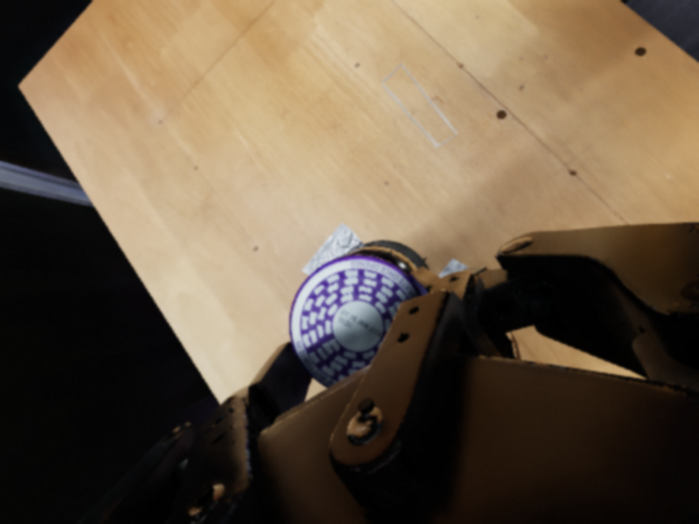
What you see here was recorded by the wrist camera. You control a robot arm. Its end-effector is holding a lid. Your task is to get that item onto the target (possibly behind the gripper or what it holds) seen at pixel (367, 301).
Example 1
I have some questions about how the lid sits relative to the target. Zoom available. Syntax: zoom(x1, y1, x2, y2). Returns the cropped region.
zoom(250, 180, 520, 450)
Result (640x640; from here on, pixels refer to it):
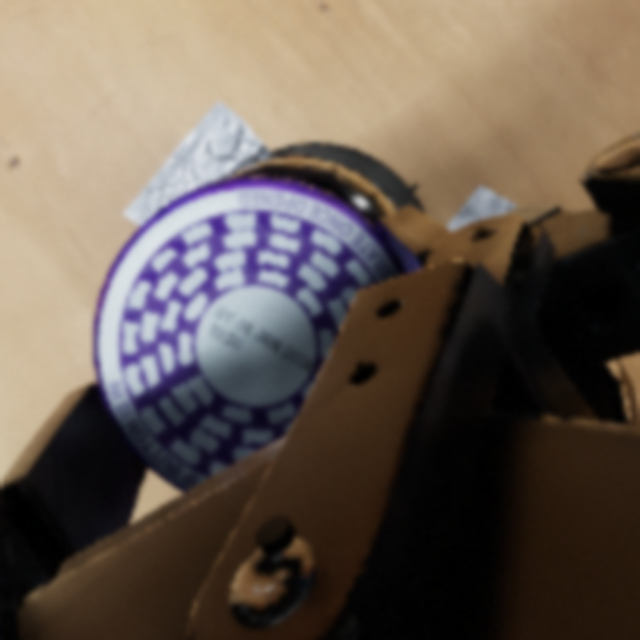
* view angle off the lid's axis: 14°
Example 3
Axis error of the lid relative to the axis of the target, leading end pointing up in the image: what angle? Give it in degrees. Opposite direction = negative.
4
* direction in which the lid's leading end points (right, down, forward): [0.09, -0.02, 1.00]
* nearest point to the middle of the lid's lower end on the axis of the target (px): (268, 298)
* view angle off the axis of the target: 9°
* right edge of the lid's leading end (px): (422, 338)
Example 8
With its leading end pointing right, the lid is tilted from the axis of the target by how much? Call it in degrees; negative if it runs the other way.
-5
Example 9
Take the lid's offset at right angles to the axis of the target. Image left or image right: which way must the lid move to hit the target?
Image right
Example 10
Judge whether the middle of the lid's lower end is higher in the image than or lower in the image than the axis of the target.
lower
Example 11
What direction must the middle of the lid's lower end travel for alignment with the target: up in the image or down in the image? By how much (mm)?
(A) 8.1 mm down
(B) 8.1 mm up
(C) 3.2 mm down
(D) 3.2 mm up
B
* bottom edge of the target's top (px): (279, 415)
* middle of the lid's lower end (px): (257, 336)
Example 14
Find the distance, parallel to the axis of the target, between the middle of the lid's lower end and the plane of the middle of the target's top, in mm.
Can't tell exactly from nearly end-on: about 9 to 26 mm. A side view would help.
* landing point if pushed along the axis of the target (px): (270, 321)
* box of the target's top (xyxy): [160, 165, 407, 413]
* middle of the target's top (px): (279, 288)
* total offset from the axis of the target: 8.4 mm
